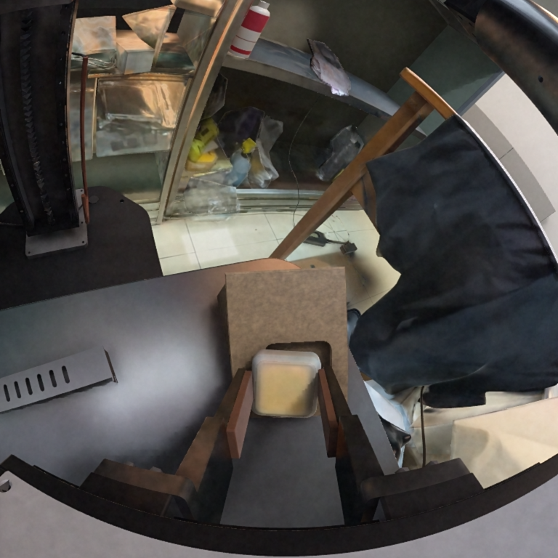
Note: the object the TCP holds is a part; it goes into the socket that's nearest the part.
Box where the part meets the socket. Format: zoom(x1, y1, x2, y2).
zoom(200, 280, 390, 470)
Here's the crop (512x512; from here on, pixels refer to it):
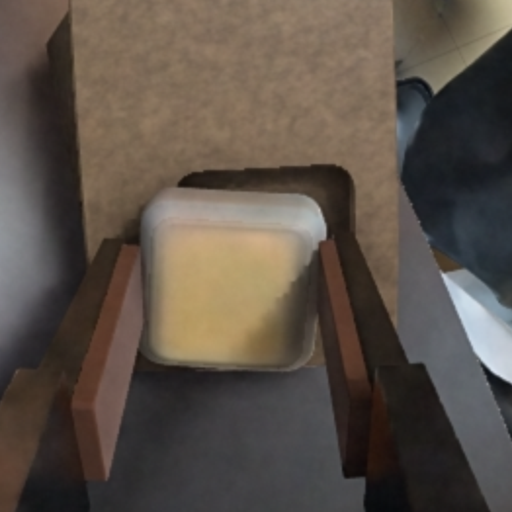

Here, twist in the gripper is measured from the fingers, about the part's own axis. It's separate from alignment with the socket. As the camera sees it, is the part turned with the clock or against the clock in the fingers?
with

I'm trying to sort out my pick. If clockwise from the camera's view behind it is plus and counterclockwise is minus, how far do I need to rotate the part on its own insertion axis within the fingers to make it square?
-6°

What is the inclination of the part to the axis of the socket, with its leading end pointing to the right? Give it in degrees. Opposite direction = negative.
0

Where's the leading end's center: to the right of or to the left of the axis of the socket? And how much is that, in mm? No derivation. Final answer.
7 mm left

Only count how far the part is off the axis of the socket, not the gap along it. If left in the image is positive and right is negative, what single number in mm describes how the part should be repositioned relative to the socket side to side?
-7 mm

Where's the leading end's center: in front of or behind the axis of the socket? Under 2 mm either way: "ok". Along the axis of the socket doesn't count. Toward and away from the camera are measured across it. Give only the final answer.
Behind

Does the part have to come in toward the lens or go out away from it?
in

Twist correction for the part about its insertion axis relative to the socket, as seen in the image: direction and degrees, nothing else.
counterclockwise 6°

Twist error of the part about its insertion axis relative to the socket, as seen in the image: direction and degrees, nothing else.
clockwise 6°

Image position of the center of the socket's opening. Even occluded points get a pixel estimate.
(266, 254)

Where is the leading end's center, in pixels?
(230, 271)

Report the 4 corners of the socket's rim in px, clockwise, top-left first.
(172, 171), (354, 162), (356, 328), (183, 336)

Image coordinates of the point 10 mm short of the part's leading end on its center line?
(228, 290)

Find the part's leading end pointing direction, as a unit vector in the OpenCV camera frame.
[0.04, 0.02, 1.00]

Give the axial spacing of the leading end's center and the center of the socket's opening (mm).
1

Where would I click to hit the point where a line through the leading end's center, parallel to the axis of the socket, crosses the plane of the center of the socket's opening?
(230, 269)

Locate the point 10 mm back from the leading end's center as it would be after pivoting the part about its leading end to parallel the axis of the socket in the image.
(228, 290)
